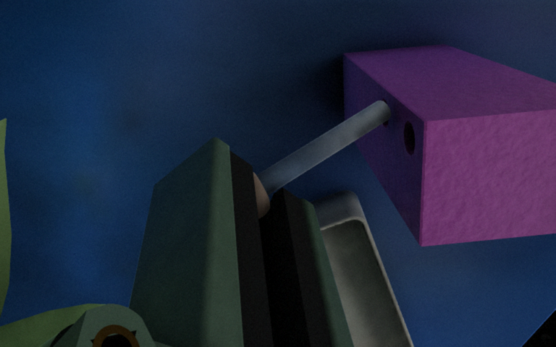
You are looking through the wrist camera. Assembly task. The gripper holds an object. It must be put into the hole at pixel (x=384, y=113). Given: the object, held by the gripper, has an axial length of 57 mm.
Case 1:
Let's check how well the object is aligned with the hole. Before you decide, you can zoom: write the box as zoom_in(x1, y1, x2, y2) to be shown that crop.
zoom_in(280, 20, 450, 190)
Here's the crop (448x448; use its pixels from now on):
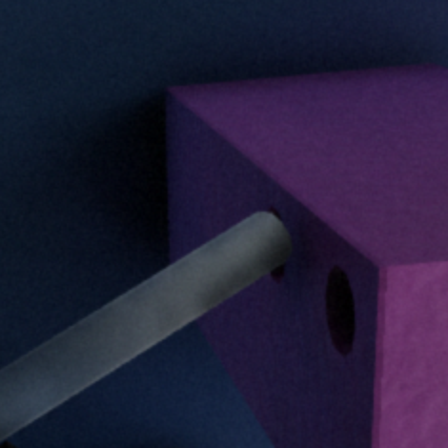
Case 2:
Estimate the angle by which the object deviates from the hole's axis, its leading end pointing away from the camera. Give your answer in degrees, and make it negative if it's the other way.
12
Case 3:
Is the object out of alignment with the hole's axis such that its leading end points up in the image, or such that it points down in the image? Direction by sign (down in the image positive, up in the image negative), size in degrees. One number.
-24
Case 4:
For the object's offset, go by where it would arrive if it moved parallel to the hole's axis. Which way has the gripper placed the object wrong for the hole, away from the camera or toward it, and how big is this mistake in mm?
Toward the camera, 9.0 mm.
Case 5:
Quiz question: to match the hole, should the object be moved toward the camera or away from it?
Away from it
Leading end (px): (278, 232)
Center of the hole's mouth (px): (274, 244)
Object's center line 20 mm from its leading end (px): (120, 327)
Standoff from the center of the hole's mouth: 0.18 cm
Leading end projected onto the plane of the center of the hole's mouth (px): (296, 230)
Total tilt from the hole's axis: 27 degrees
